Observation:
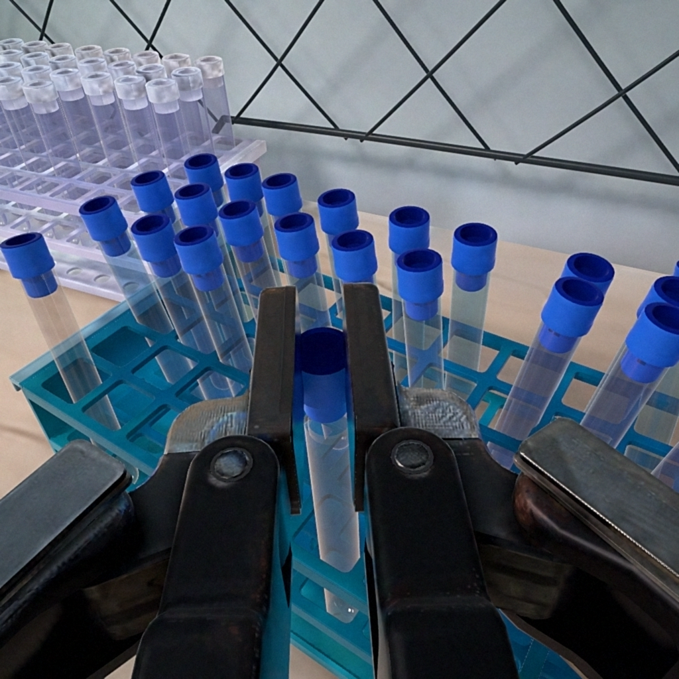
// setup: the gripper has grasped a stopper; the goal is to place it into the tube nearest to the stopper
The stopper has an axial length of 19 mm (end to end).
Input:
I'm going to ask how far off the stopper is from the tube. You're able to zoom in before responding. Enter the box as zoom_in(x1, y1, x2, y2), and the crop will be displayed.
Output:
zoom_in(200, 310, 410, 520)
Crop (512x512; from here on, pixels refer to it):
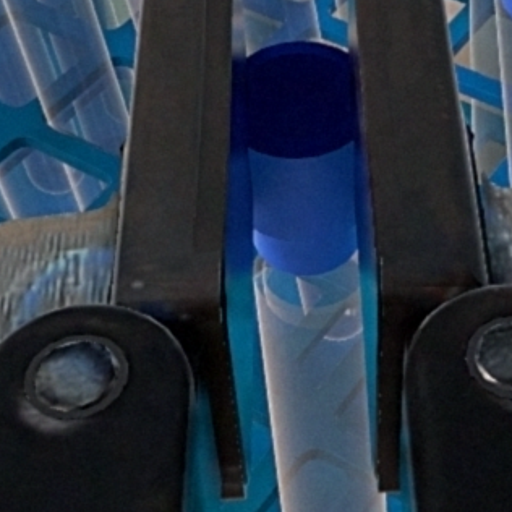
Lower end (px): (308,236)
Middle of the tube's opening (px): (314,267)
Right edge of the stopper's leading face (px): (363,232)
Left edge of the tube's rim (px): (262,272)
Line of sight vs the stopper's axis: 37°
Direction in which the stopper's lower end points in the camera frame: [0.03, 0.69, 0.73]
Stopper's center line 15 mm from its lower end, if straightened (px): (298,114)
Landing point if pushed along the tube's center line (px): (312,289)
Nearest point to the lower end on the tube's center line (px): (310,215)
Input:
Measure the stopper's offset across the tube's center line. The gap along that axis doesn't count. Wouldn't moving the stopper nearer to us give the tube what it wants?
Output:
No
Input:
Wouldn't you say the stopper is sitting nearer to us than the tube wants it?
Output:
Yes
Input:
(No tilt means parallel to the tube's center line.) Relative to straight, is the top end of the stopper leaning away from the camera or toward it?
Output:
It leans 6 degrees toward the camera.
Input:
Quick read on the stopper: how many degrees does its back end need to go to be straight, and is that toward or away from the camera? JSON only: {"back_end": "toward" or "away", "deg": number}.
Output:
{"back_end": "away", "deg": 6}
